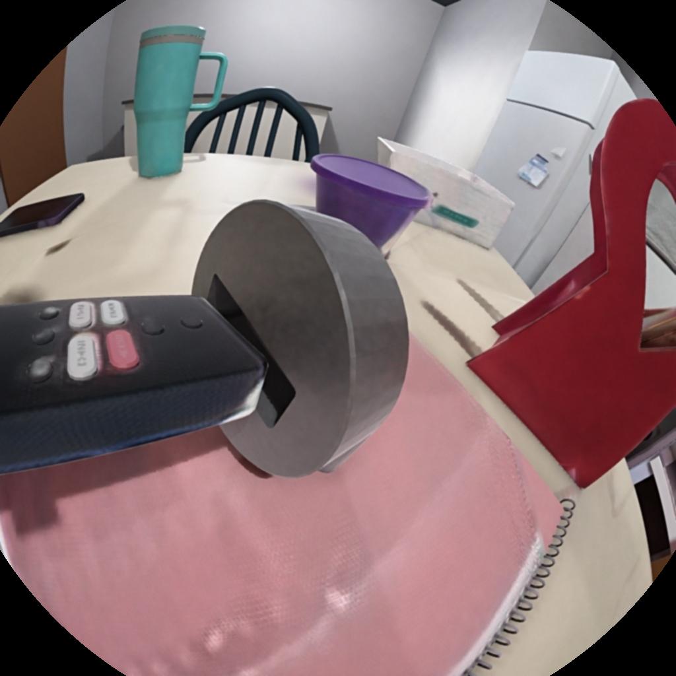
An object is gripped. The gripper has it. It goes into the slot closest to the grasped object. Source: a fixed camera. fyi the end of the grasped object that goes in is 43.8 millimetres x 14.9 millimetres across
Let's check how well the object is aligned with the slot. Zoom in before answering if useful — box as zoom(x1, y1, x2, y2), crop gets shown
zoom(0, 190, 380, 570)
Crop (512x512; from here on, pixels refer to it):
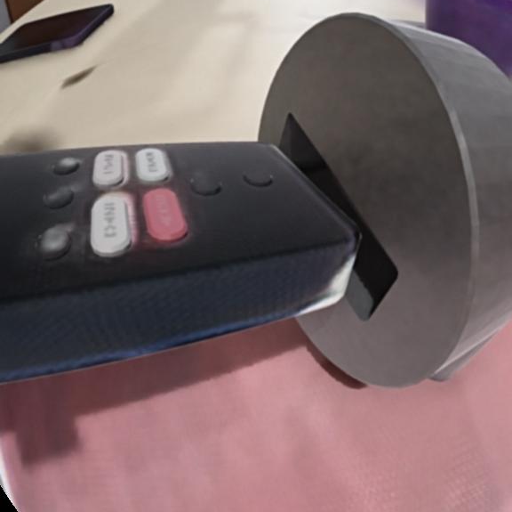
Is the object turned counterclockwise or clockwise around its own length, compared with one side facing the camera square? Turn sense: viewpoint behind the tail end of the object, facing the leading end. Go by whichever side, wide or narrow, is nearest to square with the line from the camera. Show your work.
Across its leading end, its midline runs from (301, 238) to (310, 177)
Square to the camera, that would run from (309, 243) to (301, 174)
So it's rolled about 32° clockwise
So: clockwise
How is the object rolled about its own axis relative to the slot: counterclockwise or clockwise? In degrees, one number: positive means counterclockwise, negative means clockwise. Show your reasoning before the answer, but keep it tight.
Across its leading end, its midline runs from (301, 238) to (310, 177)
Matched to the slot, that would run from (297, 232) to (314, 182)
So it's rolled about 16° counterclockwise
So: 16
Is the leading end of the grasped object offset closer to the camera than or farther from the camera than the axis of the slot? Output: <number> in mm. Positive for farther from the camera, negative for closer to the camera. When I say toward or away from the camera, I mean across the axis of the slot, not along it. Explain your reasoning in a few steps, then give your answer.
Leading end at (305, 209), slot at (320, 209)
Gap along the axis ≈ 3.5 mm
Pushed straight in, it lands at (319, 206)
Its miss has a component of 0.3 px farther from the camera
Scale that way ≈ 2.28 px/mm
Offset = 0.3 / 2.28 = 0.1 mm
So: 0.1
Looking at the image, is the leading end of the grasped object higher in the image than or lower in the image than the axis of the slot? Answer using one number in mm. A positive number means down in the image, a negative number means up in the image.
-0.5
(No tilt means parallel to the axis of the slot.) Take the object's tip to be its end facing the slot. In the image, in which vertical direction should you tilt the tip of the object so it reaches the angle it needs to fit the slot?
Up
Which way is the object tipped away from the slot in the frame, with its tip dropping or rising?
dropping
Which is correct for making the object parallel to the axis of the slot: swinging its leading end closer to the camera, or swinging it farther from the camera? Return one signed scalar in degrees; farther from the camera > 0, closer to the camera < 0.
-1
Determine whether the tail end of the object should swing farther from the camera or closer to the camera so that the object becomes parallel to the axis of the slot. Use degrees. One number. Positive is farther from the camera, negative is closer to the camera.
1
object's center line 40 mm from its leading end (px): (105, 233)
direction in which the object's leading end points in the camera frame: [0.63, -0.09, 0.77]
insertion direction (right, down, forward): [0.63, -0.13, 0.76]
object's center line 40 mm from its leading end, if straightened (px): (107, 243)
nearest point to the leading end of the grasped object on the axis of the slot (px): (306, 211)
